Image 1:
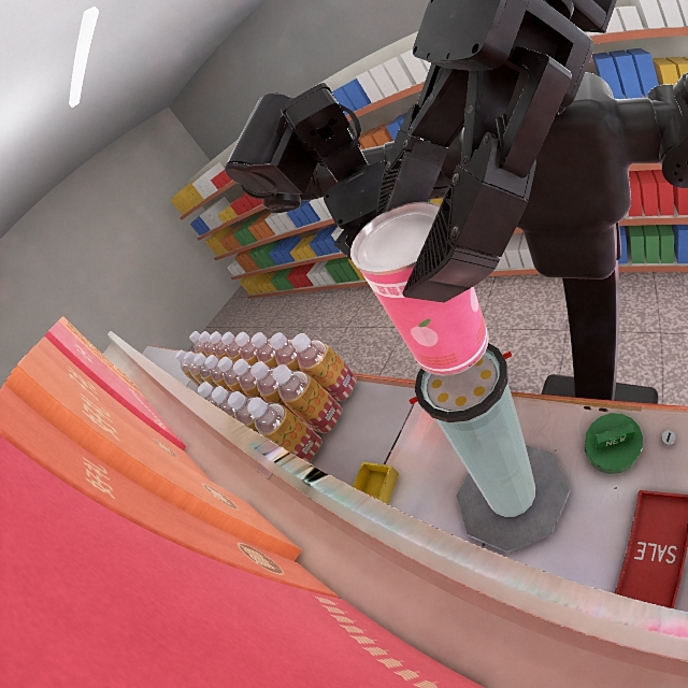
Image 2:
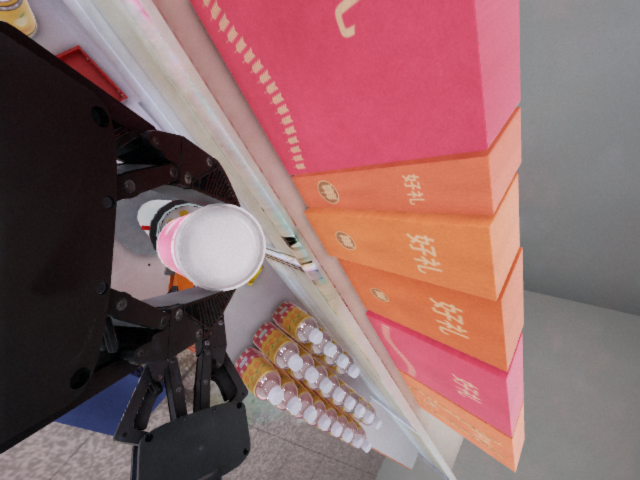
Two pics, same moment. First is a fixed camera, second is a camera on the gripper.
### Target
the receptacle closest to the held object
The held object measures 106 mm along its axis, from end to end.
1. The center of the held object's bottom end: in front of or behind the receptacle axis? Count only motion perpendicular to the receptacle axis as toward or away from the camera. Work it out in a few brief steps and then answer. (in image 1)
Image 1: leading end at x=450, y=341, receptacle at x=459, y=375
Image 2: leading end at x=191, y=245, receptacle at x=191, y=232
Let g be the gap along the axis, d the offset away from image 1's camera, and s the offset to the right in image 1
s ≈ 5.1 mm
In image 1 it looks 26.7 mm out along the axis: 0.66 g + 0.75 d - 0.01 s = 26.7
In image 2 it looks 11.4 mm across the axis (down is positive): 0.93 d + 0.38 s = 11.4
Solving: g = 29.0 mm, d = 10.2 mm
Answer: Behind
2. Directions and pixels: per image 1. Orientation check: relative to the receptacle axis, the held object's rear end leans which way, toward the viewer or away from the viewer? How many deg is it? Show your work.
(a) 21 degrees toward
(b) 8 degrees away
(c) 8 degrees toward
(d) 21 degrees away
If it were straight, the held object would be seen about 47° from end-on
It's seen about 39° from end-on
Its rear end leans 47 - 39 = 8° toward the viewer, so its leading end points away from the viewer
Answer: c
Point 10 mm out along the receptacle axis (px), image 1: x=455, y=368
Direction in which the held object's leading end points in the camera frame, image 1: [0.47, 0.57, 0.67]
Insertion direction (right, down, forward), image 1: [0.51, 0.65, 0.57]
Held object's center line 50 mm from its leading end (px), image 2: x=204, y=245
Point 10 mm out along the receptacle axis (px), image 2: x=193, y=233
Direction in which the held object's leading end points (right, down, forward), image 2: [-0.64, 0.00, 0.77]
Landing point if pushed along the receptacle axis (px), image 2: x=185, y=241
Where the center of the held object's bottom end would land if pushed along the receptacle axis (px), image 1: x=460, y=364
